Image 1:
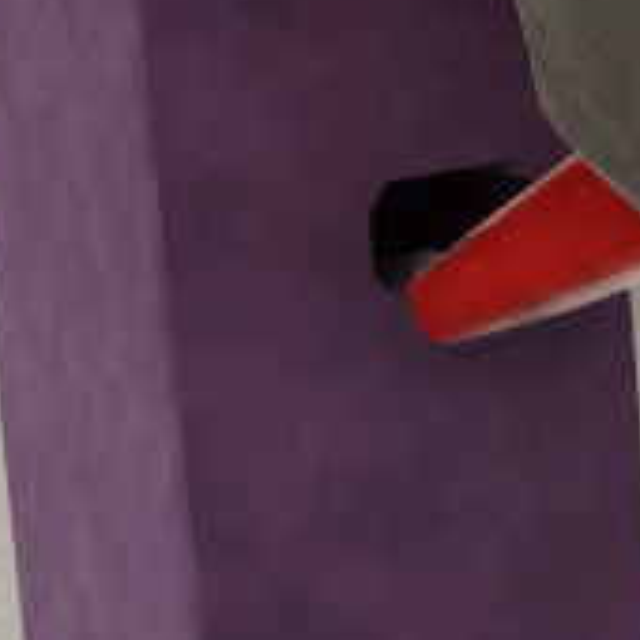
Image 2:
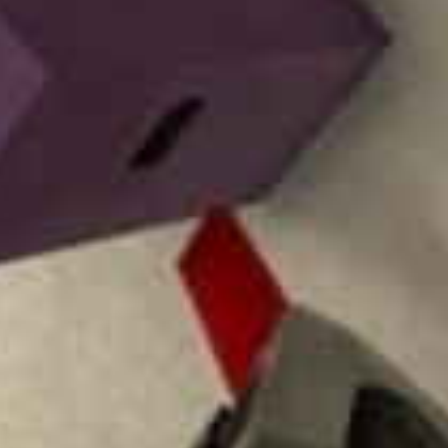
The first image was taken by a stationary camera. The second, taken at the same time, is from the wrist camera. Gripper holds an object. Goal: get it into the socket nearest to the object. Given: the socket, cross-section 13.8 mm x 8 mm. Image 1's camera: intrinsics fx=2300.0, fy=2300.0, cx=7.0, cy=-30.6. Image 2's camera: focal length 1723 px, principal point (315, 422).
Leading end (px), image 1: (477, 299)
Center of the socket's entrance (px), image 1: (458, 228)
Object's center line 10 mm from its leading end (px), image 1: (574, 246)
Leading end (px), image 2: (201, 234)
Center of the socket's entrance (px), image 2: (166, 133)
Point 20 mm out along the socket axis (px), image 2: (259, 242)
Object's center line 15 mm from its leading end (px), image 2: (241, 309)
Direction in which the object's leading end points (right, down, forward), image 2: [-0.39, -0.72, 0.57]
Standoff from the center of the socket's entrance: 1.2 cm
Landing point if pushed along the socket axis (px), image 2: (146, 169)
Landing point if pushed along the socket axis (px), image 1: (370, 271)

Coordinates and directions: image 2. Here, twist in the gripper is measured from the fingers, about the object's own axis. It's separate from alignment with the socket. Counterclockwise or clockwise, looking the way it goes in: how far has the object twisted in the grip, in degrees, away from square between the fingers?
counterclockwise, 4 degrees

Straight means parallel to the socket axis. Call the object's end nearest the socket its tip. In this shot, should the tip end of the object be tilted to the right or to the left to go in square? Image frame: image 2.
It should be tilted to the left.

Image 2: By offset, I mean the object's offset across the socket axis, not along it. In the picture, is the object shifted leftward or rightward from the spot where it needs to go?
It's shifted leftward.

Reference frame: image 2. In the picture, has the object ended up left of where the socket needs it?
Yes

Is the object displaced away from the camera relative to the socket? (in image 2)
Yes

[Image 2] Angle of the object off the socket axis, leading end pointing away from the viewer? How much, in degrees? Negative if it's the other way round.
25

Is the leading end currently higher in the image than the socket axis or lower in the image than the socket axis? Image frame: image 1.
Lower

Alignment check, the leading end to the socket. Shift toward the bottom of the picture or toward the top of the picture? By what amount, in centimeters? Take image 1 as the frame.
0.4 cm up

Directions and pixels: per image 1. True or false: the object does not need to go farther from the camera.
False

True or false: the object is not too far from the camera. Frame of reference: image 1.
True
